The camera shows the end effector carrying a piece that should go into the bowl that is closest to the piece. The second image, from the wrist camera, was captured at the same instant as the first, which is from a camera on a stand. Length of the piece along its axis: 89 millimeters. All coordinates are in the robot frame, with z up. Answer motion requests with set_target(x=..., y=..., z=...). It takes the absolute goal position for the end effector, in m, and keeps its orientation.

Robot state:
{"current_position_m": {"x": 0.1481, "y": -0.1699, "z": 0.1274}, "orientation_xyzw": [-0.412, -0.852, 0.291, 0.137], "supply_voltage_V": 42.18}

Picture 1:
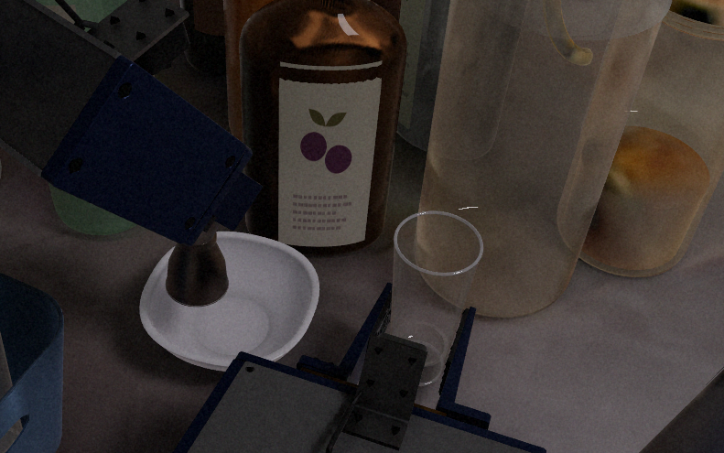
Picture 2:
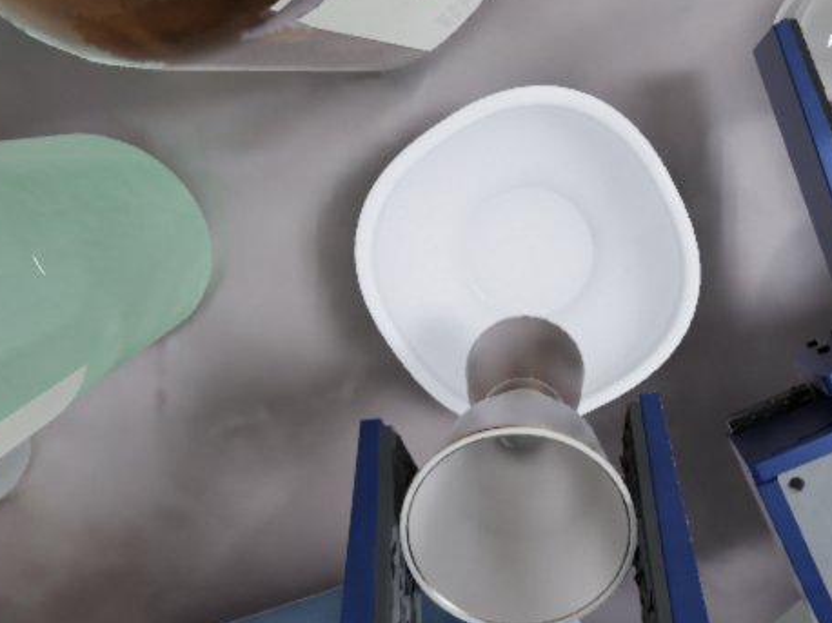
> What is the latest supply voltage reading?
42.18 V
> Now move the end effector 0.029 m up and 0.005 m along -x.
set_target(x=0.1431, y=-0.1699, z=0.1564)
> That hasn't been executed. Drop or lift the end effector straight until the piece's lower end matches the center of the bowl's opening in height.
set_target(x=0.1481, y=-0.1699, z=0.1032)
